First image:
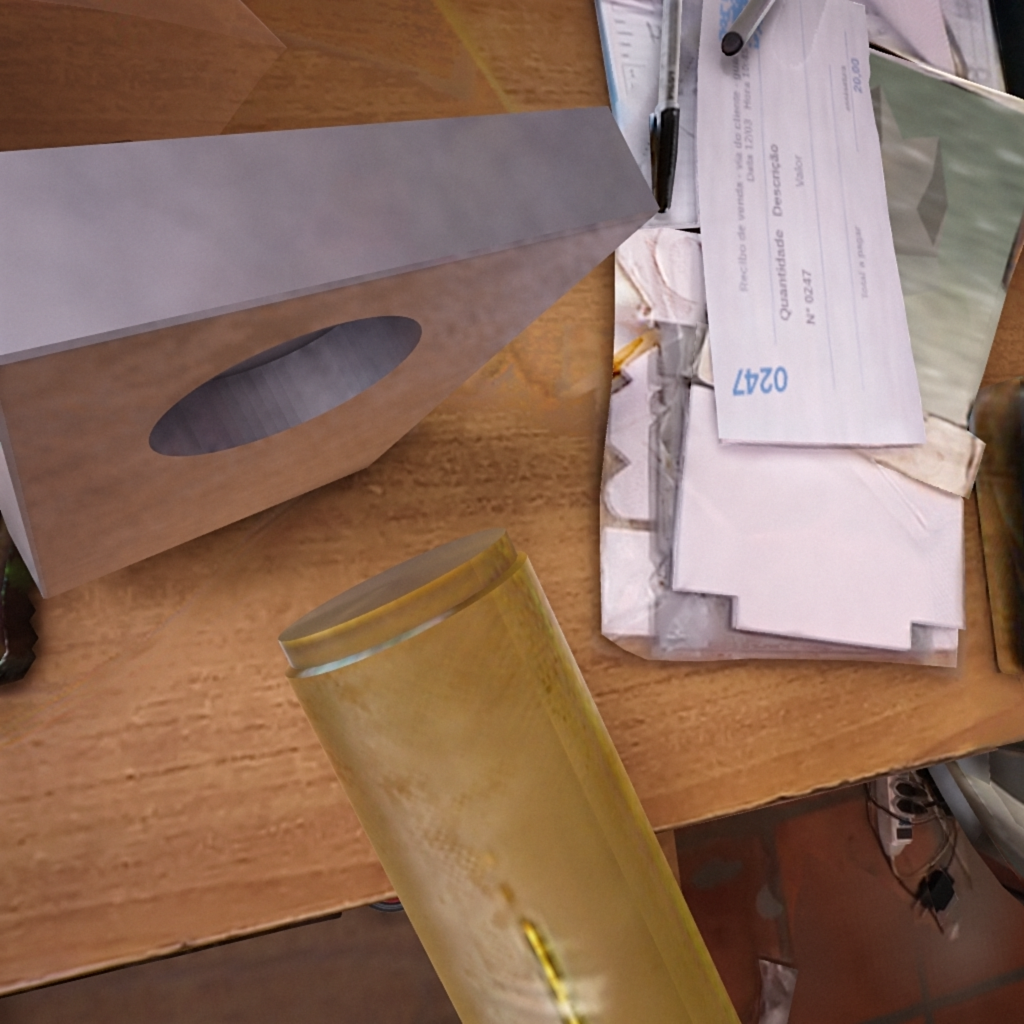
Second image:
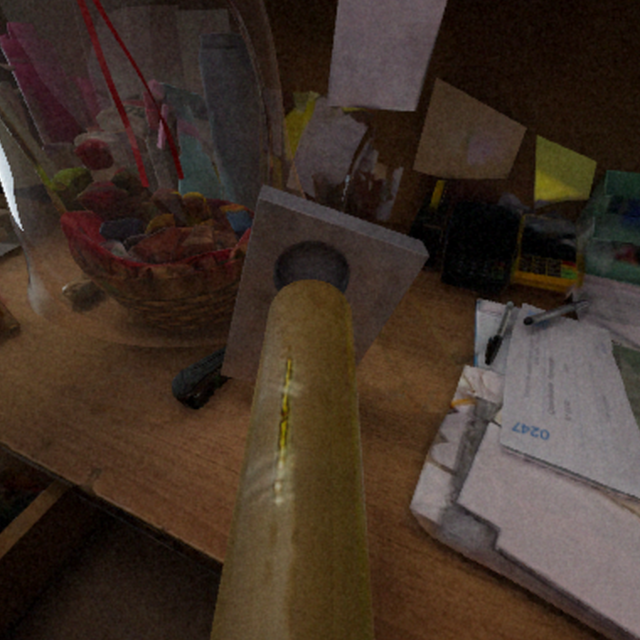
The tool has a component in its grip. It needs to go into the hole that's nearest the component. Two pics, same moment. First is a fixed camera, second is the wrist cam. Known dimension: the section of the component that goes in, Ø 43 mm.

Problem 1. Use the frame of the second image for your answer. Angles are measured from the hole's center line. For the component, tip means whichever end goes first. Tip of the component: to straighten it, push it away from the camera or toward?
Away

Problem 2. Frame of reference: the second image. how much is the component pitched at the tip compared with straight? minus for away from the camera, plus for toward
+6°

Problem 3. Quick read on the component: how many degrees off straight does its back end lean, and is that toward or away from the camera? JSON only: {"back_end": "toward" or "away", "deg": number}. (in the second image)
{"back_end": "away", "deg": 6}
